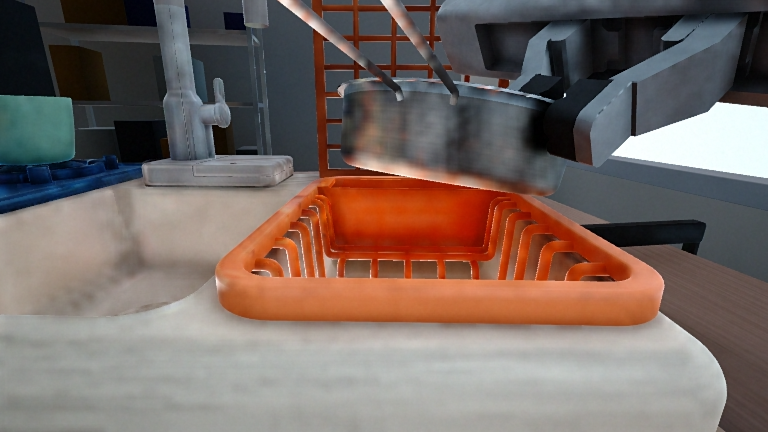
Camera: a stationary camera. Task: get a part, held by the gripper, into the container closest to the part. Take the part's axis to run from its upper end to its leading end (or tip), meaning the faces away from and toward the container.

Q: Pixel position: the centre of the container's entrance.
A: [416, 206]
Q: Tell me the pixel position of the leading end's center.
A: [442, 179]
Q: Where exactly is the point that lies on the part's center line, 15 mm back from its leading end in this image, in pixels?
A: [449, 143]
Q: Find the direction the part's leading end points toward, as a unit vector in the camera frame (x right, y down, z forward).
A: [-0.15, 0.98, 0.16]
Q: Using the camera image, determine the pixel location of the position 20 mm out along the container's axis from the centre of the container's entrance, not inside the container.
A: [418, 162]
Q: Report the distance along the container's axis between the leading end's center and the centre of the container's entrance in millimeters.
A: 14.0 mm
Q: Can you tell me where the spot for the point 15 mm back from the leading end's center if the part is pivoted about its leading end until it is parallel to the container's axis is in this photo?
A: [444, 143]
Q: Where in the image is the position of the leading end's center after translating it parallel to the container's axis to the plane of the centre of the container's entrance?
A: [441, 210]
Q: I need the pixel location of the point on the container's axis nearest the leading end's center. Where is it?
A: [417, 175]
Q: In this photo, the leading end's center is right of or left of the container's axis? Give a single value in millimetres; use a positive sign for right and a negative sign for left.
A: 11.1
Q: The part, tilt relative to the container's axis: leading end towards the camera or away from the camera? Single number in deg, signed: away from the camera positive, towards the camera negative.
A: -8
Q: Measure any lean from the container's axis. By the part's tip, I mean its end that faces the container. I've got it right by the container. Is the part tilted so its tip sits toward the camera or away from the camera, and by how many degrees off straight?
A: Tip toward the camera, 8°
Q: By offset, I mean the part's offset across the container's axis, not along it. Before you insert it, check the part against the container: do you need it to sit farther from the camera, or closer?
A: Farther
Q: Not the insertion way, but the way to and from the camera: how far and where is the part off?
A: 6.2 mm too close to the camera
